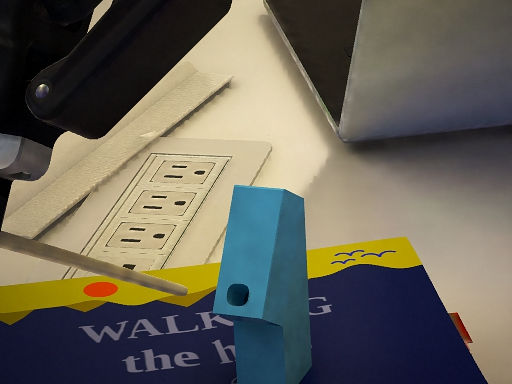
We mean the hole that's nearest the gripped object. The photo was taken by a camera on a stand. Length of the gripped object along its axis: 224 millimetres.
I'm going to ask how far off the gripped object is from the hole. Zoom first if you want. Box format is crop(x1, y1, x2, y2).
crop(150, 250, 280, 380)
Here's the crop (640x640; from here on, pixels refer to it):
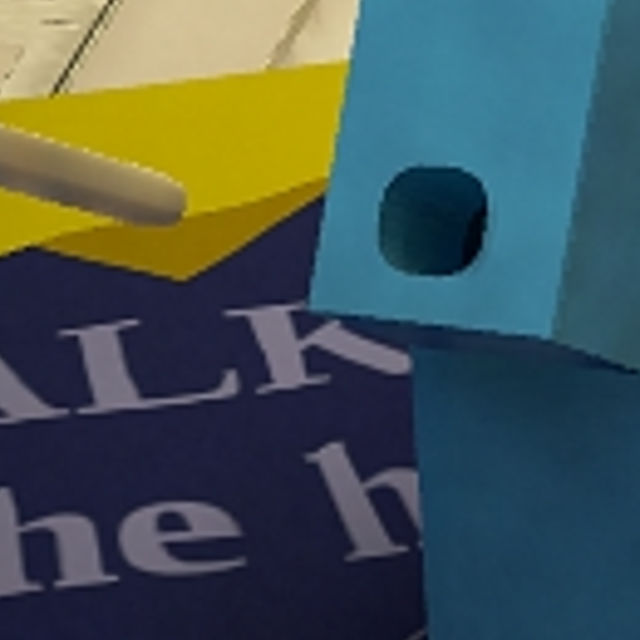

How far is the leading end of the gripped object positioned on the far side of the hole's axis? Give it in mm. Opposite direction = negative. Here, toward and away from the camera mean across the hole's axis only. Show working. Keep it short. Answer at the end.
Leading end at (167, 204), hole at (432, 220)
Gap along the axis ≈ 26.1 mm
Pushed straight in, it lands at (341, 265)
Its miss has a component of 70.5 px farther from the camera
Scale that way ≈ 12.36 px/mm
Offset = 70.5 / 12.36 = 5.7 mm
Final answer: 5.7

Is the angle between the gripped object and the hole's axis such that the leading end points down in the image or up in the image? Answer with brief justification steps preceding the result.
Leading end at (167, 204)
10 mm back along its center line: (95, 183)
If it were straight, that would be at (97, 179)
The difference has a component of 4.5 px down in the image
At about 14.78 px/mm, that's 4.5 / 14.78 = 0.3 mm
Its rear end leans asin(0.3 / 10) = 2° that way, so its leading end points up in the image
Final answer: up

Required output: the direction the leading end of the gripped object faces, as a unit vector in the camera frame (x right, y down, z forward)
[0.46, 0.18, 0.87]
